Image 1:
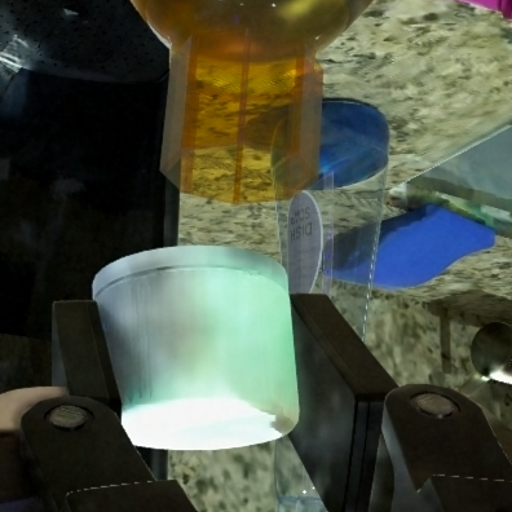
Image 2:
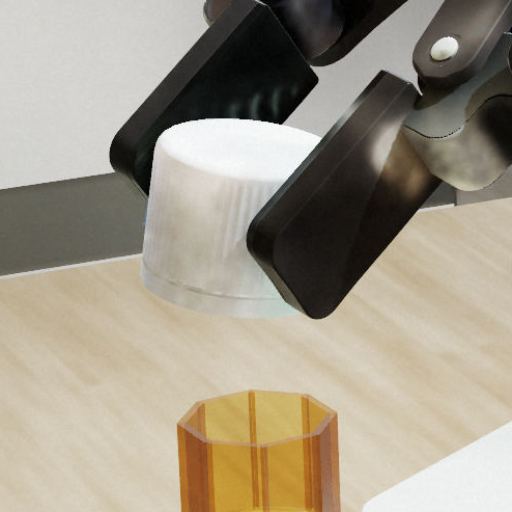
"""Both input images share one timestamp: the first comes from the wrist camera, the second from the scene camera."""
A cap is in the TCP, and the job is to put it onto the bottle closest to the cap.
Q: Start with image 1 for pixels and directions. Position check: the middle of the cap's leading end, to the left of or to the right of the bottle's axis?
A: Left
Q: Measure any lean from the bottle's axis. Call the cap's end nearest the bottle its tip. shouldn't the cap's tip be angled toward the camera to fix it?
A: yes
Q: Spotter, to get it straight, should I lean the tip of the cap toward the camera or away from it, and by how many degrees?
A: Toward the camera, 4°
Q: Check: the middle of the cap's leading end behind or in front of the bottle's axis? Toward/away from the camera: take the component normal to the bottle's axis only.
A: In front
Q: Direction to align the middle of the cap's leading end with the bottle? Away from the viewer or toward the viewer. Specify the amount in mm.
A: 3 mm away
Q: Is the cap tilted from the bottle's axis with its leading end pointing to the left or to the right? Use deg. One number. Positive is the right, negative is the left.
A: -7
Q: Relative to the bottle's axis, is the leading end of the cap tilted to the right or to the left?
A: Left
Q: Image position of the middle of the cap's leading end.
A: [188, 282]
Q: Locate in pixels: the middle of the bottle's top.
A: [237, 174]
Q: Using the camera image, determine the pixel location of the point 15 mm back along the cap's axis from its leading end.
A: [191, 370]
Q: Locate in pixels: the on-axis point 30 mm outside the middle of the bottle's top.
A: [224, 342]
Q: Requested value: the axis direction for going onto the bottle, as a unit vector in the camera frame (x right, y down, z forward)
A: [0.13, -0.94, 0.31]
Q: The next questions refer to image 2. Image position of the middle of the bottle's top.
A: [257, 417]
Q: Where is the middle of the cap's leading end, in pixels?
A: [234, 284]
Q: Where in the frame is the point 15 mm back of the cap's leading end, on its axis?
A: [243, 199]
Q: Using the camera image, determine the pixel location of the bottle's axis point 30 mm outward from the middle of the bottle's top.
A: [249, 247]
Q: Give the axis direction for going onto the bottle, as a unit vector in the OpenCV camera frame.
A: [0.03, 0.95, 0.32]
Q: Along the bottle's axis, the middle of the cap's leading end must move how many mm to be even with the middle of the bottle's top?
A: 21 mm
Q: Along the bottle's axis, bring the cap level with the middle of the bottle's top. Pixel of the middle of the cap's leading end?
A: [240, 403]
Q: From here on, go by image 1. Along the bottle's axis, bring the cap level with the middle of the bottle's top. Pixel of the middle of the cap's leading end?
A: [198, 164]
